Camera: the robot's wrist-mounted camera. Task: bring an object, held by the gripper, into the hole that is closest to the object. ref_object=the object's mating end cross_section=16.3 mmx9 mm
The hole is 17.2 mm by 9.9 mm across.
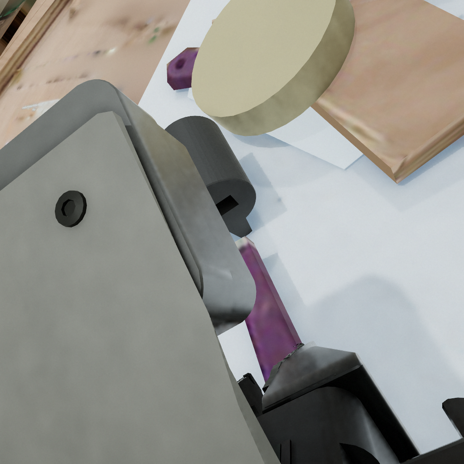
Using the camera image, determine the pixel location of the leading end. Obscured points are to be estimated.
(237, 245)

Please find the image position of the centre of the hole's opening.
(220, 209)

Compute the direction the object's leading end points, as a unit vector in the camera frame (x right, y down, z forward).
[-0.30, -0.76, 0.57]

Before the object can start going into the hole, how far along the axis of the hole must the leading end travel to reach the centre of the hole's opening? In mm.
17.6 mm

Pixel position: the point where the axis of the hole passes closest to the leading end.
(233, 235)

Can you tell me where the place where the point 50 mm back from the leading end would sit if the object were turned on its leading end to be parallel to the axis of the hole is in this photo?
(281, 337)

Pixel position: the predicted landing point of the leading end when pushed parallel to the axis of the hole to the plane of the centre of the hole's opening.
(225, 219)

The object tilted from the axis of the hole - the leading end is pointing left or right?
right

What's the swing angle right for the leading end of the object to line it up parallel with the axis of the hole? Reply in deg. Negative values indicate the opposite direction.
-3.3

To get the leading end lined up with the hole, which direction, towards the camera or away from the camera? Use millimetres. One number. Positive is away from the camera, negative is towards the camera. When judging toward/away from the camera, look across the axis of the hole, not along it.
-9.3

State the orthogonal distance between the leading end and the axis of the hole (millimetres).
9.3 mm
